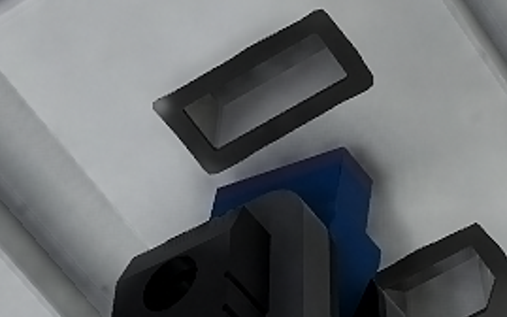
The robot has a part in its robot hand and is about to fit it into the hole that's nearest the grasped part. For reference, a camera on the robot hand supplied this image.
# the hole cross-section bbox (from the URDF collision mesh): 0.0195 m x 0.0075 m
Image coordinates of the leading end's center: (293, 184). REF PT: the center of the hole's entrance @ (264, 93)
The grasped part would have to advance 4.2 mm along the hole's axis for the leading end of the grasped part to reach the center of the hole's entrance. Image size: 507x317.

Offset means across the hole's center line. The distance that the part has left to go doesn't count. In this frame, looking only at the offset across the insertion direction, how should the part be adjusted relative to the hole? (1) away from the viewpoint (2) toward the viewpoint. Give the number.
2
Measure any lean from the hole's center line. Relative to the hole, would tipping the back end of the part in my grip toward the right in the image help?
Yes
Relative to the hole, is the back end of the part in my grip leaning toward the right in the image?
No
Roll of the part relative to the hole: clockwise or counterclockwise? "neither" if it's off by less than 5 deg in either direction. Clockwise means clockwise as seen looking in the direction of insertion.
neither
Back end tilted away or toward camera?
away
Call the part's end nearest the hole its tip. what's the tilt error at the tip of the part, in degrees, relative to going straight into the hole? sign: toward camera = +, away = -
+16°
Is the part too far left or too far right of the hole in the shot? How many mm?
Right, 3.9 mm
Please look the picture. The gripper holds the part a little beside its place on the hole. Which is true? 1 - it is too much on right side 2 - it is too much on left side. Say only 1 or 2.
1
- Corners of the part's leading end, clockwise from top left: (216, 188), (343, 146), (373, 180), (246, 220)
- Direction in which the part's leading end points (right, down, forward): [0.14, -0.63, 0.76]
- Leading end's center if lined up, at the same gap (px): (263, 112)
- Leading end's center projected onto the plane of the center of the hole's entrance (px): (294, 164)
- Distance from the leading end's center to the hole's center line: 10.6 mm
